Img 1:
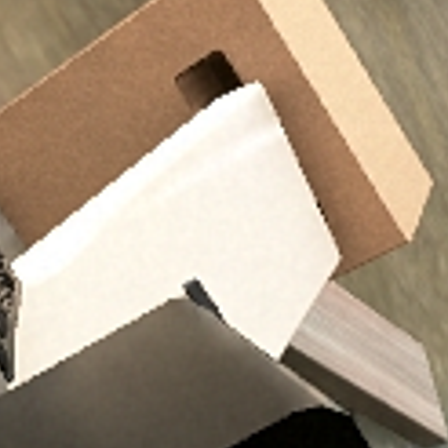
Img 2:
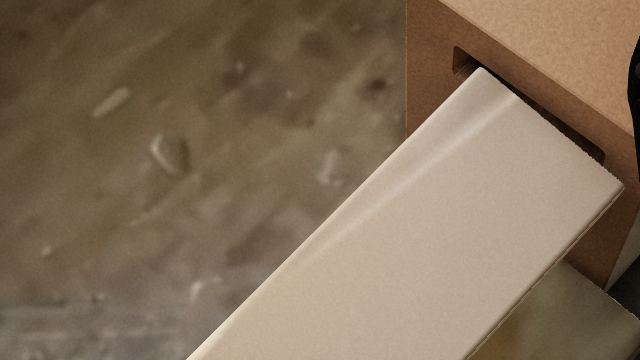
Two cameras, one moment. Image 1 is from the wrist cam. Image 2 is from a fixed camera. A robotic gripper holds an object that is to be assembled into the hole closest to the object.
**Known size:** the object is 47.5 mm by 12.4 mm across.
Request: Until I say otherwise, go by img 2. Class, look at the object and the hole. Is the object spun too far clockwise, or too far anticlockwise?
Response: clockwise
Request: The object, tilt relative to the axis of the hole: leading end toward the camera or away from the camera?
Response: toward
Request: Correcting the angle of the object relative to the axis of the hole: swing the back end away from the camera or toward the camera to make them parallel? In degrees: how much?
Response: toward, 4 deg
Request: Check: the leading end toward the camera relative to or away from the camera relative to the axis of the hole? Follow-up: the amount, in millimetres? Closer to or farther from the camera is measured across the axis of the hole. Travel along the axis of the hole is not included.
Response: toward, 5.6 mm
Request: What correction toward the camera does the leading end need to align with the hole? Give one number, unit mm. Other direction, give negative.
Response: -5.6
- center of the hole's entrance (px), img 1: (251, 151)
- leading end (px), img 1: (279, 181)
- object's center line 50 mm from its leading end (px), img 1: (206, 265)
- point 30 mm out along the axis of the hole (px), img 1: (215, 191)
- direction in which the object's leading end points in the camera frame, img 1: [0.40, -0.43, 0.81]
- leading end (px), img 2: (547, 133)
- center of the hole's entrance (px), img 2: (525, 111)
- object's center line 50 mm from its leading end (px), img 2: (415, 270)
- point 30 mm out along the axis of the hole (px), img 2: (449, 186)
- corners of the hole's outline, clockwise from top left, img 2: (453, 43), (607, 153), (597, 180), (451, 73)
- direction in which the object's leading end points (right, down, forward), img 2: [0.69, -0.68, 0.23]
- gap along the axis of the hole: 3.0 mm
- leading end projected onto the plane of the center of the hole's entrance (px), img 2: (554, 125)
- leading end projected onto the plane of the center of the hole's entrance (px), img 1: (282, 177)
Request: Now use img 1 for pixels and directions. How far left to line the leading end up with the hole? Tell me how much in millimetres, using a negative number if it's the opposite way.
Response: 8.0
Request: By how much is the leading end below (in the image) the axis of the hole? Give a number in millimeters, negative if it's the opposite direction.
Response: 5.7
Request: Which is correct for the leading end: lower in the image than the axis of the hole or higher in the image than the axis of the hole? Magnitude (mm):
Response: lower, 5.7 mm
